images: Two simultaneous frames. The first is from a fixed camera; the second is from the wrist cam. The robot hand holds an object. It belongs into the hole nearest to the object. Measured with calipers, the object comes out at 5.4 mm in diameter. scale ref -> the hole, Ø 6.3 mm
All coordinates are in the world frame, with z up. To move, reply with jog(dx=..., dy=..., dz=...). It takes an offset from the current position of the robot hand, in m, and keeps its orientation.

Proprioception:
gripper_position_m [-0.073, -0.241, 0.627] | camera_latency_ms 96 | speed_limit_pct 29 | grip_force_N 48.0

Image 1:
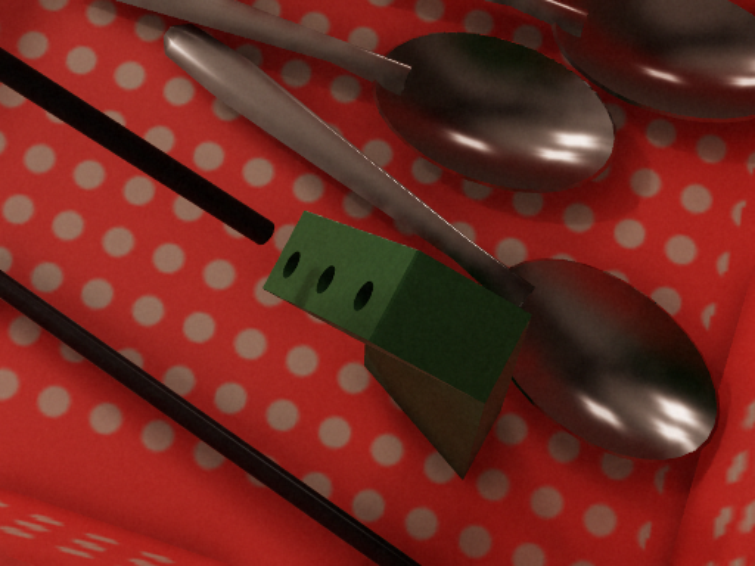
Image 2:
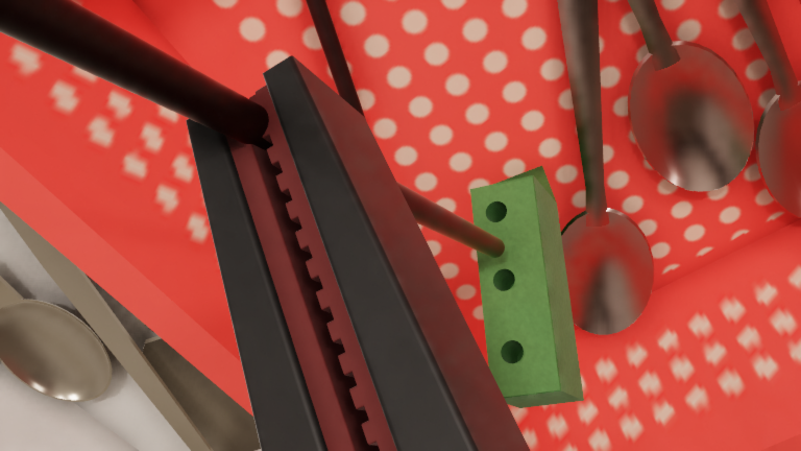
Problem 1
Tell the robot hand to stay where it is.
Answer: jog(dx=0.000, dy=0.000, dz=0.000)
